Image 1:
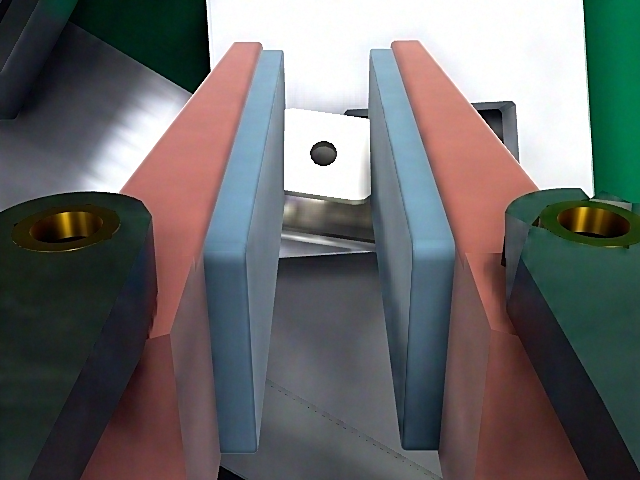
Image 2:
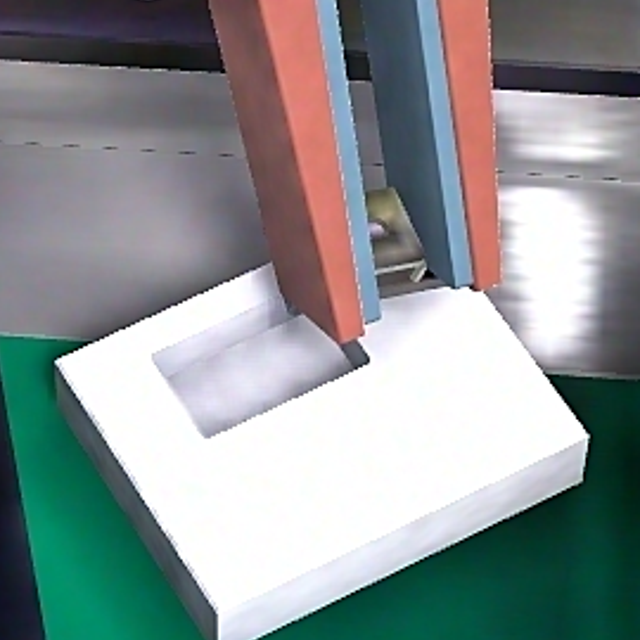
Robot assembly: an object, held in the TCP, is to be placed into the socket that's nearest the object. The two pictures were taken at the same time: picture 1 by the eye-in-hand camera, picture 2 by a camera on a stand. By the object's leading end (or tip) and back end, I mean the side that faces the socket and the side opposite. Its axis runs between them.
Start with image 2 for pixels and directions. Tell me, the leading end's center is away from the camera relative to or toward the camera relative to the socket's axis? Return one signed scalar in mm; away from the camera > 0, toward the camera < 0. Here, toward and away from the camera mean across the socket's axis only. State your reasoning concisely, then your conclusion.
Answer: Image 2: leading end at (359, 253), socket at (260, 358)
Image 1: leading end at (315, 195), socket at (433, 157)
Let g be the gap along the axis, d the offset away from image 2's camera, and s the offset to the right in image 2
s ≈ 14.1 mm
In image 2 it looks 16.1 mm out along the axis: 0.56 g + 0.83 d - 0.02 s = 16.1
In image 1 it looks -18.5 mm out along the axis: 0.22 g - 0.81 d - 0.55 s = -18.5
Solving: g = 6.8 mm, d = 15.1 mm
Answer: 15.1
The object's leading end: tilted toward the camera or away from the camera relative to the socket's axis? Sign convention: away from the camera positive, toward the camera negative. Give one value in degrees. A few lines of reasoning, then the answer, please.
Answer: Leading end at (359, 253)
10 mm back along its center line: (374, 228)
If it were straight, that would be at (362, 214)
The difference has a component of 12.0 px toward the camera
At about 5.47 px/mm, that's 12.0 / 5.47 = 2.2 mm
Its back end leans asin(2.2 / 10) = 13° that way, so its leading end points away from the camera
Answer: 13
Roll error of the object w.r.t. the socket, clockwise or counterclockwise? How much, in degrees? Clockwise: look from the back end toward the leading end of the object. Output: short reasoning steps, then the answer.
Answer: Across its leading end, its midline runs from (275, 269) to (443, 238)
Matched to the socket, that would run from (282, 287) to (435, 220)
So it's rolled about 13° clockwise
Answer: Clockwise, 13°
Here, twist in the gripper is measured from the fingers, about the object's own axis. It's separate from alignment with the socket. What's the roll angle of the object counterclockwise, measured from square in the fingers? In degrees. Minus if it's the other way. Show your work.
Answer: Across its leading end, its midline runs from (275, 269) to (443, 238)
Square in the fingers, that would run from (279, 282) to (438, 225)
So it's rolled about 9° clockwise
Answer: -9
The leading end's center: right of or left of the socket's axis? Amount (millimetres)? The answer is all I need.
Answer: Right, 14.1 mm
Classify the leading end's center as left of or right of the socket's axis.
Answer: Right
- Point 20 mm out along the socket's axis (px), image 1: (462, 142)
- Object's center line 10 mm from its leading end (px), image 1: (314, 171)
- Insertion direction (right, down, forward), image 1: [-0.05, 0.00, 1.00]
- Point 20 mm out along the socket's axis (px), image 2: (262, 280)
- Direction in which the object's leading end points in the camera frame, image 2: [-0.13, 0.35, 0.93]
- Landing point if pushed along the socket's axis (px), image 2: (358, 279)
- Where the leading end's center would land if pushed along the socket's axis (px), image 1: (314, 197)
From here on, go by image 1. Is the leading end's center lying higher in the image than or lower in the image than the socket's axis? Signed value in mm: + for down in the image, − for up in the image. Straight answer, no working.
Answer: 6.6
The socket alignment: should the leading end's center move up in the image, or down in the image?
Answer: Up
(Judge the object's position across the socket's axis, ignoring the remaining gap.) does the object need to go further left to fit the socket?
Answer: no
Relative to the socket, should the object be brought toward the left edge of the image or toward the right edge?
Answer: It should be brought toward the right edge.
